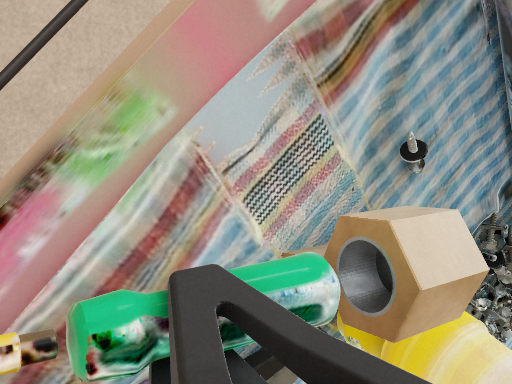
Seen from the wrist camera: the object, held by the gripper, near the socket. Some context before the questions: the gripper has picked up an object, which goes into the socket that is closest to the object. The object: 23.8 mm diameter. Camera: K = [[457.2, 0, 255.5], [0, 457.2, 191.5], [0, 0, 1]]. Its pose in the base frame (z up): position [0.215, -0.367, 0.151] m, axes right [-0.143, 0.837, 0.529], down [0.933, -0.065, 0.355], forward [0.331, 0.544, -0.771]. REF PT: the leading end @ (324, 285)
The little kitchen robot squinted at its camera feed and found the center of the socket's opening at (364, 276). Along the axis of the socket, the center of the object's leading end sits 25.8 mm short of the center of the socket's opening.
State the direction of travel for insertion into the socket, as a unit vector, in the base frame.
[-0.02, 1.00, 0.00]

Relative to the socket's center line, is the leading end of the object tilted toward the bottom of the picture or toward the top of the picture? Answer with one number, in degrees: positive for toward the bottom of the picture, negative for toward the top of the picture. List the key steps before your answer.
Leading end at (324, 285)
50 mm back along its center line: (189, 315)
If it were straight, that would be at (186, 320)
The difference has a component of 3.8 px toward the top of the picture
At about 3.77 px/mm, that's 3.8 / 3.77 = 1.0 mm
Its tail end leans asin(1.0 / 50) = 1° that way, so its leading end points toward the bottom of the picture
Final answer: +1

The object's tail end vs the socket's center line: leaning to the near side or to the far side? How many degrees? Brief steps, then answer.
Leading end at (324, 285)
50 mm back along its center line: (189, 315)
If it were straight, that would be at (186, 320)
The difference has a component of 3.9 px to the near side
At about 1.4 px/mm, that's 3.9 / 1.4 = 2.8 mm
Its tail end leans asin(2.8 / 50) = 3° that way, so its leading end points to the far side
Final answer: near side, 3°

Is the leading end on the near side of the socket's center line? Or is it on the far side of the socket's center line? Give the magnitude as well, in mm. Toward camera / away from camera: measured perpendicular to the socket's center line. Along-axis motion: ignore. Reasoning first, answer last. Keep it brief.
Leading end at (324, 285), socket at (364, 276)
Gap along the axis ≈ 25.8 mm
Pushed straight in, it lands at (378, 271)
Its miss has a component of 14.6 px to the near side
Scale that way ≈ 1.93 px/mm
Offset = 14.6 / 1.93 = 7.6 mm
Final answer: near side, 7.6 mm

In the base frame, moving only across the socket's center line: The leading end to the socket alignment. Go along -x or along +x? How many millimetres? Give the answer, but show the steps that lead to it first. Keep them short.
Move toward the bottom of the picture ≈ 0.3 mm, along [0.77, 0.01, 0.64]
Move to the far side ≈ 7.6 mm, along [0.64, 0.01, -0.77]
x: 0.3 × 0.77 + 7.6 × 0.64 = 5.1 mm
Final answer: +x, 5.1 mm

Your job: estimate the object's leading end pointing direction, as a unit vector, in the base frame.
[0.03, 1.00, -0.03]

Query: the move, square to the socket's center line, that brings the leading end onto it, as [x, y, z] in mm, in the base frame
[5.0, 0.1, -5.7]
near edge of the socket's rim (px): (390, 269)
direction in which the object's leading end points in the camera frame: [0.81, -0.04, 0.58]
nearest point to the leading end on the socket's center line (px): (311, 289)
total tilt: 3°
